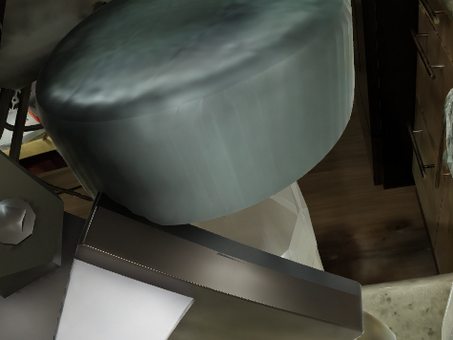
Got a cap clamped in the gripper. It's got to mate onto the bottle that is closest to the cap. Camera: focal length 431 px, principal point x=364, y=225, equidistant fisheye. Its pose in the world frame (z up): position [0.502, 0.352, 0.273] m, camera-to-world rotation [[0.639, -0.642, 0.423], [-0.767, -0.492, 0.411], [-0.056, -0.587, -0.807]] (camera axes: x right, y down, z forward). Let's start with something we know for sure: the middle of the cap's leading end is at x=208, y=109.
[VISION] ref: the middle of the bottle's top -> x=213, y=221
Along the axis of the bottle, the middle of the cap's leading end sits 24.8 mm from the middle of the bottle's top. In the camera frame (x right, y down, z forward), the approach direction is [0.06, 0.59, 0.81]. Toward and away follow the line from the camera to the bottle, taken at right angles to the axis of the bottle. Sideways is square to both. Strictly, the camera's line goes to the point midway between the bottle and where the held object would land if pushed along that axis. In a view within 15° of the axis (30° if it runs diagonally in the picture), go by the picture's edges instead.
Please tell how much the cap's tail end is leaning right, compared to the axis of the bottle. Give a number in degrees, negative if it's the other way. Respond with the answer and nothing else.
1
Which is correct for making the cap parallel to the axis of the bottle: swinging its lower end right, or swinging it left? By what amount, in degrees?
1° right
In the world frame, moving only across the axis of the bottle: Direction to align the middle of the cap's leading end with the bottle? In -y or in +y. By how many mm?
5 mm +y
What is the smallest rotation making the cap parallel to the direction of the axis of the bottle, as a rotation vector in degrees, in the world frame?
[-2, -1, 0]
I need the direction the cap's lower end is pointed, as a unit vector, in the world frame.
[-0.01, 0.03, -1.00]
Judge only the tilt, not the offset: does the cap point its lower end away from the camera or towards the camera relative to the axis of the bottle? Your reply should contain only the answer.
Away
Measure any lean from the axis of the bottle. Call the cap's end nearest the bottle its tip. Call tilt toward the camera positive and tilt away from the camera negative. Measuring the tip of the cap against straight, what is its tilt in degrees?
-2°
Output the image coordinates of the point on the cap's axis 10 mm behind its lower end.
x=189, y=50
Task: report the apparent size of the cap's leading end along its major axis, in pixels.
287
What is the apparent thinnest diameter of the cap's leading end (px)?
171
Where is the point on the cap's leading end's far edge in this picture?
x=179, y=51
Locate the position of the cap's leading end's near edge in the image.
x=260, y=206
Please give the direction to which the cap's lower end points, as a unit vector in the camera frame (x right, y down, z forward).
[0.02, 0.58, 0.82]
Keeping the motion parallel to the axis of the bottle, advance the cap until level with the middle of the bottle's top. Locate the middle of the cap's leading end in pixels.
x=251, y=215
